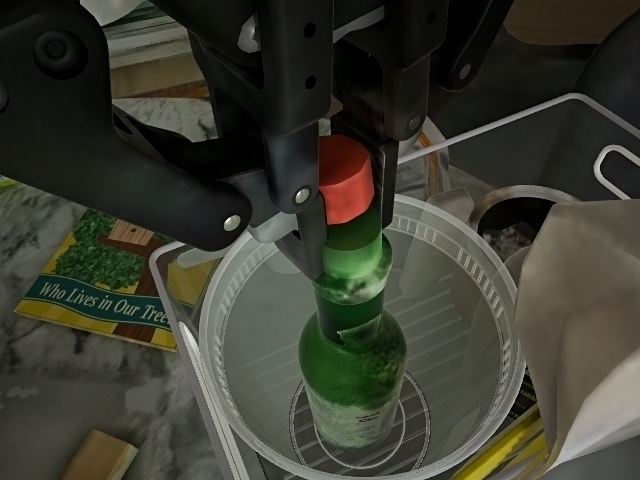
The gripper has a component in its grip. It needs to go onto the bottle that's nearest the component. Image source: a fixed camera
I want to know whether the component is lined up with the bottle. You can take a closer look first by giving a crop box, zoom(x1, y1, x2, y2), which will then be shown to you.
zoom(220, 100, 410, 290)
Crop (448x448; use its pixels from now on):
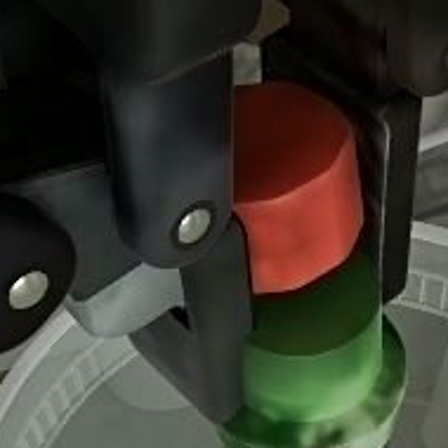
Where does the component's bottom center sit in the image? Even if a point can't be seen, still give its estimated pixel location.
(268, 229)
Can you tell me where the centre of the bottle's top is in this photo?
(298, 289)
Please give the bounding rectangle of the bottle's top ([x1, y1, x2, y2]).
[215, 228, 381, 357]
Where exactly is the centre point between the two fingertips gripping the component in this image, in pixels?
(266, 318)
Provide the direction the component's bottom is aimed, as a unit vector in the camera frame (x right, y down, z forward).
[0.16, 0.68, 0.72]
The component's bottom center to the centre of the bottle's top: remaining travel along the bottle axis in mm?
2.2 mm
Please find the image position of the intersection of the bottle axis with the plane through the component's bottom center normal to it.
(297, 278)
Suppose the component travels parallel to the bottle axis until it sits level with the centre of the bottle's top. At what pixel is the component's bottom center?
(269, 241)
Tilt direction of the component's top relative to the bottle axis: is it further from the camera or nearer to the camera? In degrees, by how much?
6 degrees further
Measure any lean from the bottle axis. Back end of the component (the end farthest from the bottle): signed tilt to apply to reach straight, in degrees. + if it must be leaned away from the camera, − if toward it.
-6°
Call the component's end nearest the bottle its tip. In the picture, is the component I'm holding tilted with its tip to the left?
No
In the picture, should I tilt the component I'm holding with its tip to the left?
Yes
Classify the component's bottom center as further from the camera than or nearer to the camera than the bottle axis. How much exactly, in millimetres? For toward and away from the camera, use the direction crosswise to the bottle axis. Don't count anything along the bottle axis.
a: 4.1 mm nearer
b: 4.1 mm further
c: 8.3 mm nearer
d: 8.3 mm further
d
